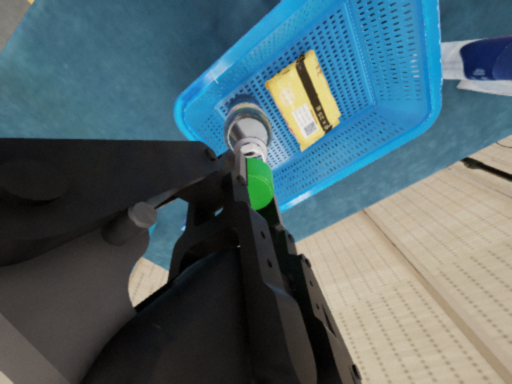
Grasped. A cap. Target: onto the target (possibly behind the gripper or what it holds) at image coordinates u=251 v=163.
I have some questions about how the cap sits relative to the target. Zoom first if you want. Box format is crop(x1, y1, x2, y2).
crop(200, 110, 300, 210)
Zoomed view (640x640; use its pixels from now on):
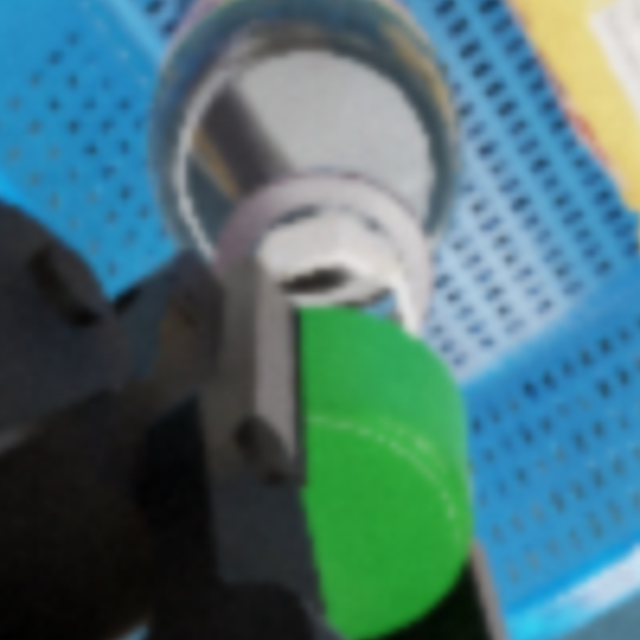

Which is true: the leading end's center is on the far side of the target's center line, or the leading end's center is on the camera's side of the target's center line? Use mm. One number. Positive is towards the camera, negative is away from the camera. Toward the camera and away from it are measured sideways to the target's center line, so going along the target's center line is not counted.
5.3

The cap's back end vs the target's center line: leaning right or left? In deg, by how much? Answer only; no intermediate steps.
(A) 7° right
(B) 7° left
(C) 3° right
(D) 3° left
B

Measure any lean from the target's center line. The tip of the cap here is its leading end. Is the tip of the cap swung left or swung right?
It's swung right.

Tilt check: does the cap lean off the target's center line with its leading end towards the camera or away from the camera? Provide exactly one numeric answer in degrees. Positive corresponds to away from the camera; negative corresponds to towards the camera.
-4

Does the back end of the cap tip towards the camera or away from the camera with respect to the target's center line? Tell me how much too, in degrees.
Away, 4°

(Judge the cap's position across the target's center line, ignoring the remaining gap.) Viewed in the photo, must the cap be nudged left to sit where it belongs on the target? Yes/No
No

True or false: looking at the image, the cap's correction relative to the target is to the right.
True
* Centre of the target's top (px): [331, 339]
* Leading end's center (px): [327, 430]
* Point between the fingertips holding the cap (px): [298, 482]
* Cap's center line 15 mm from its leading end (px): [319, 514]
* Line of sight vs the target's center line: 25°
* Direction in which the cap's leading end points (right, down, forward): [0.03, -0.62, 0.78]
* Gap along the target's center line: 34.1 mm
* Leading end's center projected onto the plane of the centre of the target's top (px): [313, 305]
